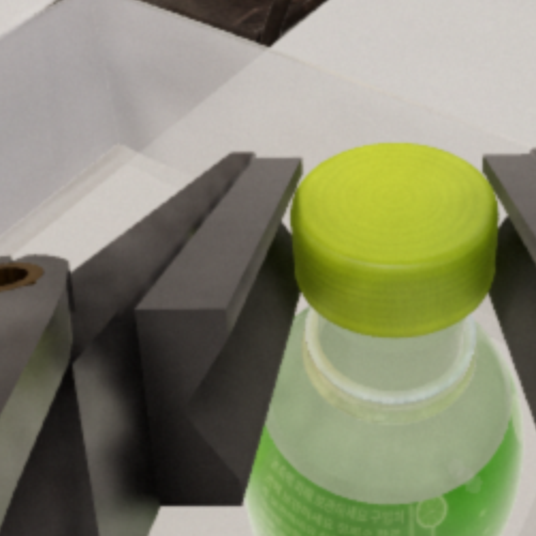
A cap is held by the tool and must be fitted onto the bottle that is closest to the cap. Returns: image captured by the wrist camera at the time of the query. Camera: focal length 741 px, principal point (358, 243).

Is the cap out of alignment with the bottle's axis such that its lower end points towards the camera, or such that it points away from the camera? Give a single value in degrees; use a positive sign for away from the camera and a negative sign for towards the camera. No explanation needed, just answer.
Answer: -6
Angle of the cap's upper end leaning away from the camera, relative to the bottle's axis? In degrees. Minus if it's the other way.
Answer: 6
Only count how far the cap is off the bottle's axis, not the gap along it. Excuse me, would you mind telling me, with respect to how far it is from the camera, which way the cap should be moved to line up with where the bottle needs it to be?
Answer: Farther from the camera
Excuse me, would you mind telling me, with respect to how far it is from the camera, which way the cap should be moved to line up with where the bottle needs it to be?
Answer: Farther from the camera
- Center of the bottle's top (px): (393, 287)
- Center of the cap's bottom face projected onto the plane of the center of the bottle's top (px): (391, 300)
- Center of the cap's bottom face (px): (394, 262)
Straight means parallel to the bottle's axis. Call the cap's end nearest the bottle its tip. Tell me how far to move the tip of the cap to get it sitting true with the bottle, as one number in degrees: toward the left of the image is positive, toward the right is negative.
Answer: 4°
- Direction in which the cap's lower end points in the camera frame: [0.04, 0.74, 0.67]
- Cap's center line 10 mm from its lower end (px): (393, 212)
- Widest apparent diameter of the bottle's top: 155 px
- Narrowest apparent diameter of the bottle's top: 120 px
